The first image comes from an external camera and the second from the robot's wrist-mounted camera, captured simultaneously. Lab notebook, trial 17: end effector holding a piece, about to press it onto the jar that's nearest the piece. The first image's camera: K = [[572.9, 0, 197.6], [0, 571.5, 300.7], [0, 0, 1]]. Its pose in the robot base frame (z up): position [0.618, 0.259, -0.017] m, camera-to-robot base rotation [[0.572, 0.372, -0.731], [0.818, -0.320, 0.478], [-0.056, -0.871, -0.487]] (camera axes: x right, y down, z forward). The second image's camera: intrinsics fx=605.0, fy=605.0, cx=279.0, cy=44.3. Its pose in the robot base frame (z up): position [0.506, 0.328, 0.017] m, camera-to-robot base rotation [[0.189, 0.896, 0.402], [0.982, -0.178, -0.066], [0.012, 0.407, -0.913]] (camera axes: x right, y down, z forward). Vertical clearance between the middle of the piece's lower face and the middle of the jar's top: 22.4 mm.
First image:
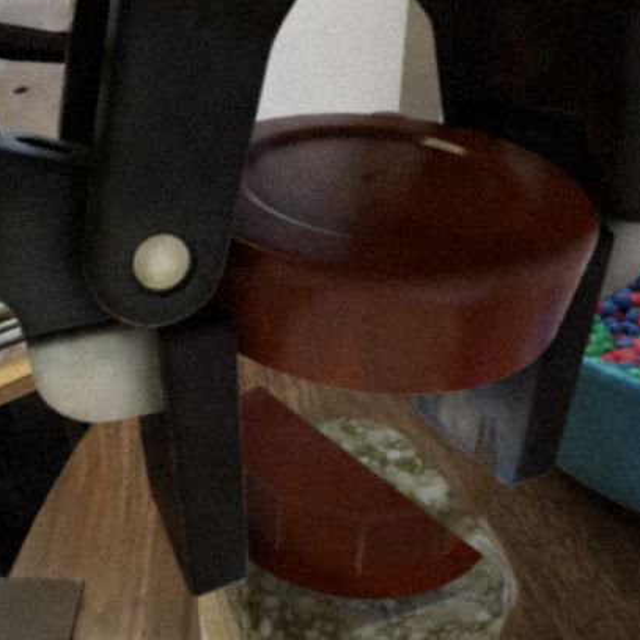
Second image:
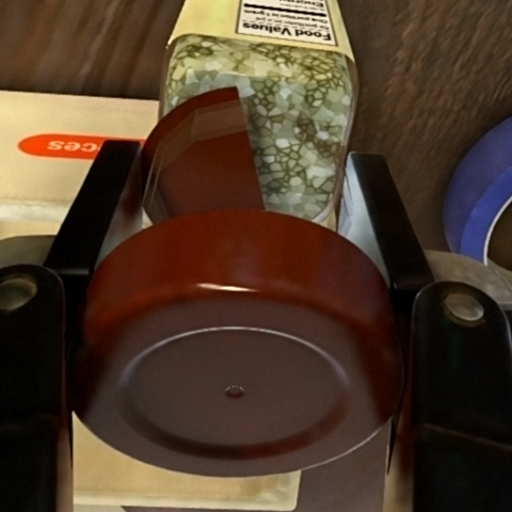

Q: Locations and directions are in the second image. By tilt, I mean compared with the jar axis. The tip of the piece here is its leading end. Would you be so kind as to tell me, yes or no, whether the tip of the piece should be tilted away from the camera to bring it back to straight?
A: Yes

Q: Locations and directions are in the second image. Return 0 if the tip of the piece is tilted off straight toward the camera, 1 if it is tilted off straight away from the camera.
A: 0

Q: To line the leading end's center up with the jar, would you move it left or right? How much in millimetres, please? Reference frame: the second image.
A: Right, 0.4 mm

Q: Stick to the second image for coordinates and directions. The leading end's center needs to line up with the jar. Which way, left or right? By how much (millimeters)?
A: Right, 0.4 mm
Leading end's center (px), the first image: (354, 266)
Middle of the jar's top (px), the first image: (346, 410)
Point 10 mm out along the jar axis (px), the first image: (351, 351)
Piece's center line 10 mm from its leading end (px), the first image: (368, 190)
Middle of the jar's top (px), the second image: (246, 216)
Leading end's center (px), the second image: (238, 315)
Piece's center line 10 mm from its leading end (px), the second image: (235, 382)
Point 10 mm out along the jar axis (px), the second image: (244, 256)
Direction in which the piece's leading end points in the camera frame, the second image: [-0.02, -0.51, 0.86]
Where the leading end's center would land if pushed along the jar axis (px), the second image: (244, 214)
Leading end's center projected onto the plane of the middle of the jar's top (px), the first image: (342, 409)

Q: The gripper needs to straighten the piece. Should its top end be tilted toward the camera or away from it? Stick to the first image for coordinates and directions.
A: away

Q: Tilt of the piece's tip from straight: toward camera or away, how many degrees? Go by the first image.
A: Away, 5°
